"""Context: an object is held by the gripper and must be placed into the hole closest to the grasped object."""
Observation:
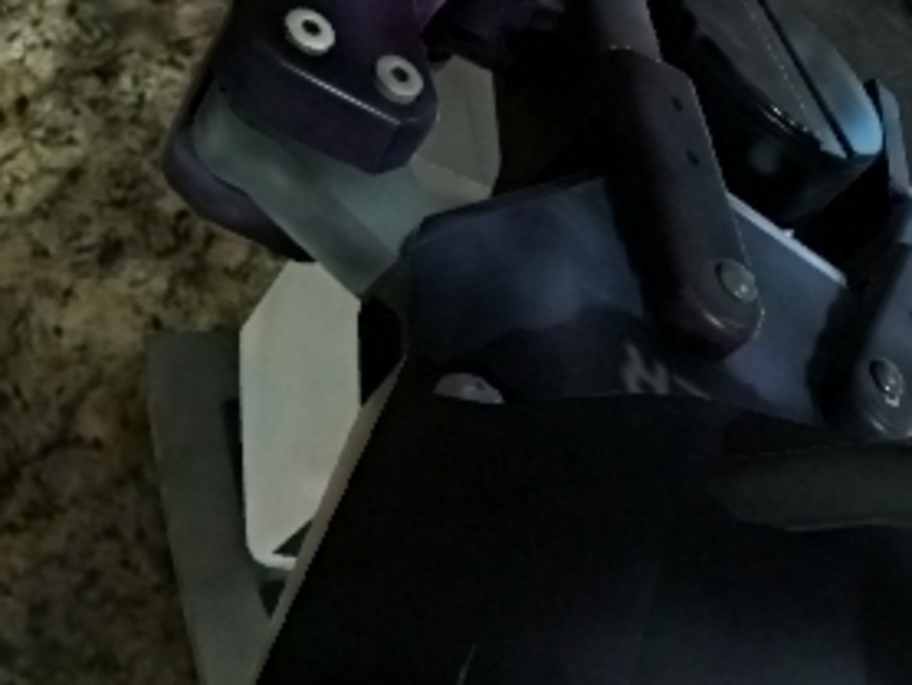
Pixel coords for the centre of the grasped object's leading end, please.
(359, 457)
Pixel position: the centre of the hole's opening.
(360, 480)
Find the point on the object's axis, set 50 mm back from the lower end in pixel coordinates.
(448, 376)
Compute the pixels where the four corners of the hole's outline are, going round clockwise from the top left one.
(214, 373), (444, 352), (512, 577), (266, 624)
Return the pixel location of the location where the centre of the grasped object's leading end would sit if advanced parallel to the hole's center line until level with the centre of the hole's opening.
(350, 471)
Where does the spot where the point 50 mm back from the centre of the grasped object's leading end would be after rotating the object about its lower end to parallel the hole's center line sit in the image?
(401, 401)
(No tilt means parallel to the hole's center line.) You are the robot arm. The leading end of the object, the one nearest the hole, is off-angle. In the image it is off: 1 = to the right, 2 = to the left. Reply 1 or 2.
2
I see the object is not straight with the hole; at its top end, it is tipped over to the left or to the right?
It is tipped to the right.
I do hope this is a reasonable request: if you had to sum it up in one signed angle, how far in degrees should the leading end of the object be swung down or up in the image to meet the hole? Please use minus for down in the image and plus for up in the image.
+12°
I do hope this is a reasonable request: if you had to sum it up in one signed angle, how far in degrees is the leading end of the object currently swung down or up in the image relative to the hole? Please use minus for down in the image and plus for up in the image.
-12°
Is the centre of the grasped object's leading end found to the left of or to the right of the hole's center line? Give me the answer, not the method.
left
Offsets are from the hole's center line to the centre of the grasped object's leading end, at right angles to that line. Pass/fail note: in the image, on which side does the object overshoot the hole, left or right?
Left
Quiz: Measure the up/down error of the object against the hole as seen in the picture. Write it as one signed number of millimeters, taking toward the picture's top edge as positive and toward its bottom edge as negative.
+2.3 mm
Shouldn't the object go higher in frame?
No
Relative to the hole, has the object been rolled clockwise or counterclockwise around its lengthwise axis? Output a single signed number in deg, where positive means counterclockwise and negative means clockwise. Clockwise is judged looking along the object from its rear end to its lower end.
-11
